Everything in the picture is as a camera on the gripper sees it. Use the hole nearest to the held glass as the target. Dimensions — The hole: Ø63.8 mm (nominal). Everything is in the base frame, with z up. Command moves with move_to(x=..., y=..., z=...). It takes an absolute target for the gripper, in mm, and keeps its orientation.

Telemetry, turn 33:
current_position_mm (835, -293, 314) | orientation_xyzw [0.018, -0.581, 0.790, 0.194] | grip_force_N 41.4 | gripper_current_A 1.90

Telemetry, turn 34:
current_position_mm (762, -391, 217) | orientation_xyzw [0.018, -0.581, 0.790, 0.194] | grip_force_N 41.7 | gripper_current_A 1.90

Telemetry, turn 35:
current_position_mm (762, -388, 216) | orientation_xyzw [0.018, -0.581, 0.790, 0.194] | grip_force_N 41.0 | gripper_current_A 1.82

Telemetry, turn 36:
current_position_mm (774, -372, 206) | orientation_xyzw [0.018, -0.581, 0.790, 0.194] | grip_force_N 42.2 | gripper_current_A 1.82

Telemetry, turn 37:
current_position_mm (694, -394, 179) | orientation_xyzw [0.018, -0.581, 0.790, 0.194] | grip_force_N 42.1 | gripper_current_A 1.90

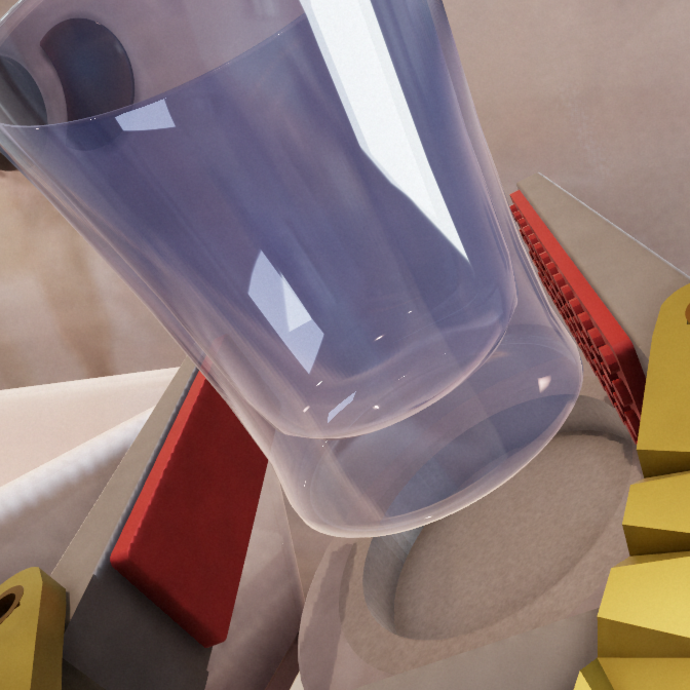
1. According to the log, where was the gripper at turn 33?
(835, -293, 314)
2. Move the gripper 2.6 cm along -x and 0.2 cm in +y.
move_to(x=668, y=-392, z=179)
